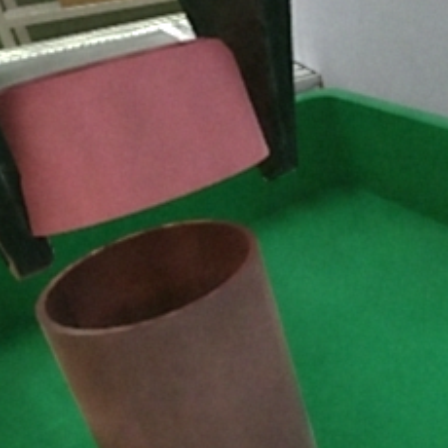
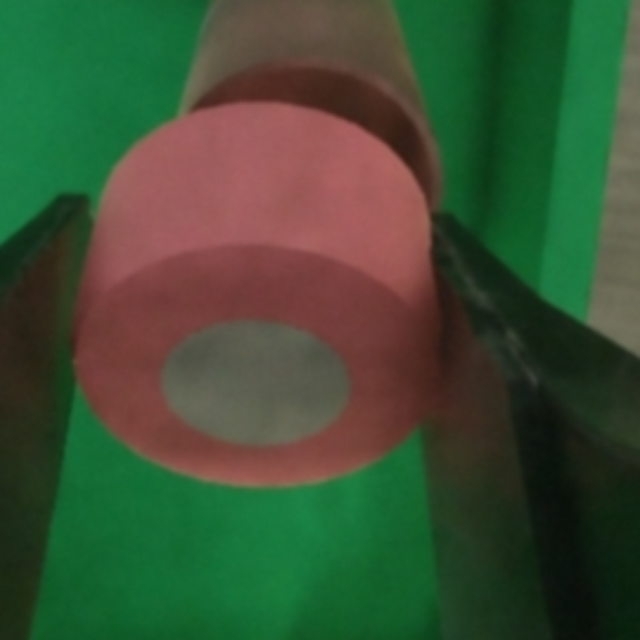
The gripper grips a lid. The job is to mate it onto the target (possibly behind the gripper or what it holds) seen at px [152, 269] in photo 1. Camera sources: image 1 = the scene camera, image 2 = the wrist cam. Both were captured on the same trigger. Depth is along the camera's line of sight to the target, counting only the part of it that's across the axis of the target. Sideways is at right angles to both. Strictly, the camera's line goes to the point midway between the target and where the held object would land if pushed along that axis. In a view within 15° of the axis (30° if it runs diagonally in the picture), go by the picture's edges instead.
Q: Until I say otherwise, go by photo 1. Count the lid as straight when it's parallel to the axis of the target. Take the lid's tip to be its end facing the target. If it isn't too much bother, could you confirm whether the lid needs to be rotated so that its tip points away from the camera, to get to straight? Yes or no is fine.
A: Yes
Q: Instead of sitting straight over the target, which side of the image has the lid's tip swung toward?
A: Right
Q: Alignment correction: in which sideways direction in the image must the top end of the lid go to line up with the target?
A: Right
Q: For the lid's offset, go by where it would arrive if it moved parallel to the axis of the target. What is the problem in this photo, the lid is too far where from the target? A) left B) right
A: B
